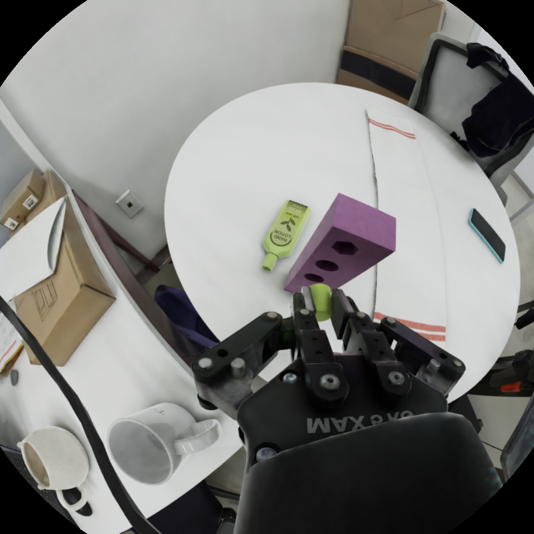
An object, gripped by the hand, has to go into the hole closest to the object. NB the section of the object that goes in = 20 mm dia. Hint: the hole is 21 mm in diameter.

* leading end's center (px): (318, 290)
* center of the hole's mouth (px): (327, 265)
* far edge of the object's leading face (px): (317, 296)
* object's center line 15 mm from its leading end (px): (319, 306)
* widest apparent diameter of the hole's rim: 24 px
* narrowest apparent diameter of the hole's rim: 10 px
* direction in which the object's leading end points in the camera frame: [0.07, -0.78, 0.62]
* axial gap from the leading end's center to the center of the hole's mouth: 24.0 mm
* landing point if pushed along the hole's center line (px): (324, 263)
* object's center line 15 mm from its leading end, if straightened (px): (313, 307)

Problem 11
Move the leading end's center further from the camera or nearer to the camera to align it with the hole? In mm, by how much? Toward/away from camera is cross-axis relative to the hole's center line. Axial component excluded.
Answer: 3.5 mm further

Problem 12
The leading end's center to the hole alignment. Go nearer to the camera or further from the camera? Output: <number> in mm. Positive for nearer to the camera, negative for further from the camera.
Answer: -3.5

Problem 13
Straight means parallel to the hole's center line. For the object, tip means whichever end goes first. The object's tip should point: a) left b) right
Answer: b

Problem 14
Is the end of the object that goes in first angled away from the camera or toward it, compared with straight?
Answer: away

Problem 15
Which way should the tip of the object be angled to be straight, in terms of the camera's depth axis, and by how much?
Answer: Toward the camera, 15°

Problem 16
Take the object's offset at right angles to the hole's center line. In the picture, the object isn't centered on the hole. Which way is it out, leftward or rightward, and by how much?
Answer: Leftward, 2.5 mm
